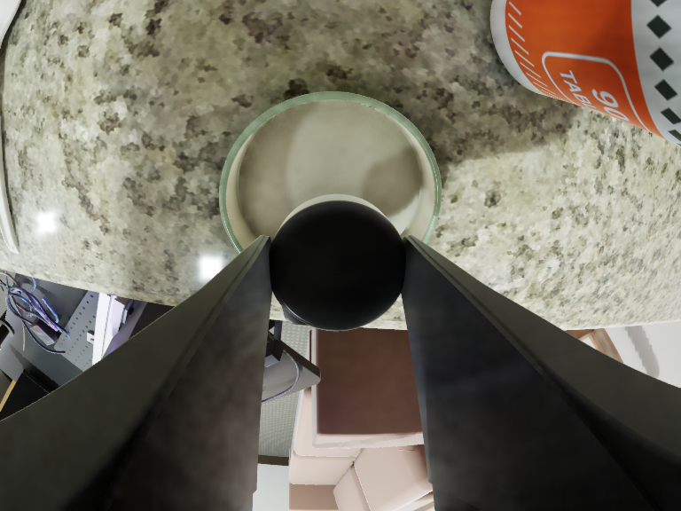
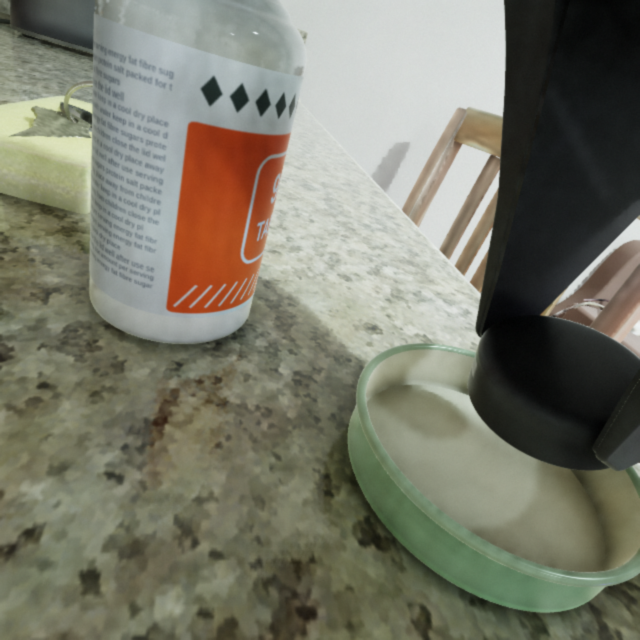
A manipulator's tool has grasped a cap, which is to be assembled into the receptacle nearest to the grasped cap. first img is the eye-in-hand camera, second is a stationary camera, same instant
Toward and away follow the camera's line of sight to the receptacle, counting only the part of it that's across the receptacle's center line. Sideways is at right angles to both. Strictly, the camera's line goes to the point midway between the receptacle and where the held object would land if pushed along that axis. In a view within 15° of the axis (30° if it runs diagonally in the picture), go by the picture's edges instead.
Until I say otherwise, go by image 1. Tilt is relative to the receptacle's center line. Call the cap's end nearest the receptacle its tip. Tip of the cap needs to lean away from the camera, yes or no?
No
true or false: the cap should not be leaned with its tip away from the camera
true
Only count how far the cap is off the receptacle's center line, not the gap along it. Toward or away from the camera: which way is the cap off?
Away from the camera
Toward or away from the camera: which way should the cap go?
Toward the camera
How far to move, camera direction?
12.9 mm toward the camera.
